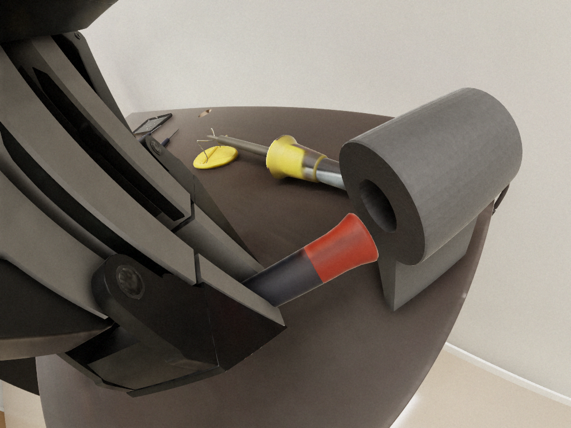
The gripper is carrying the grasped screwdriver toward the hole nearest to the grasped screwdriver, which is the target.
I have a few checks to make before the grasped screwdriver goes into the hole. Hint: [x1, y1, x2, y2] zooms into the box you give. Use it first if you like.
[220, 140, 500, 420]
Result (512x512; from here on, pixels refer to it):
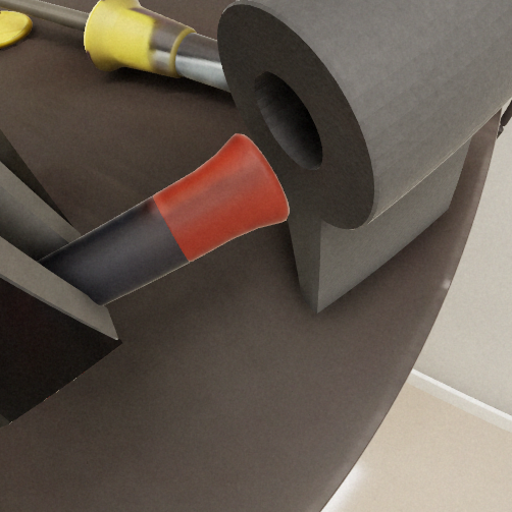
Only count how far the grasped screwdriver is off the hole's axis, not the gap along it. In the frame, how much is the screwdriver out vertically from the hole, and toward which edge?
5.4 mm, toward the bottom edge
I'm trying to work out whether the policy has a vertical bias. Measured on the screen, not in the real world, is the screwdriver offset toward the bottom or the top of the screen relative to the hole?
Bottom
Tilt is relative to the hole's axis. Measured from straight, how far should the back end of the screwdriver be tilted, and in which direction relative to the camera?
5°, toward the camera
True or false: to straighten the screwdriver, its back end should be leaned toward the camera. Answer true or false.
true
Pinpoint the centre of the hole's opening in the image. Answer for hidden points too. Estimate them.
(286, 121)
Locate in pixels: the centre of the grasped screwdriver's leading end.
(264, 174)
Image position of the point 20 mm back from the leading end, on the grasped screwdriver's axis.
(157, 236)
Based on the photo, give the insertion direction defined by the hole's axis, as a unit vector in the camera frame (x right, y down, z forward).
[0.87, -0.49, 0.05]
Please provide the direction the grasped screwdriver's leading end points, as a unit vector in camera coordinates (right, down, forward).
[0.87, -0.49, -0.04]
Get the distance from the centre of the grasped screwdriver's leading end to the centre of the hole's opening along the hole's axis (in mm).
7.8
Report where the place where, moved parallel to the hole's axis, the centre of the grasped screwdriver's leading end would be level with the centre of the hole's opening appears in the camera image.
(301, 150)
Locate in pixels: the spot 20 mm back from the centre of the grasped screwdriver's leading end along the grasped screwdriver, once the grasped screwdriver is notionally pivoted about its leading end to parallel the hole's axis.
(158, 238)
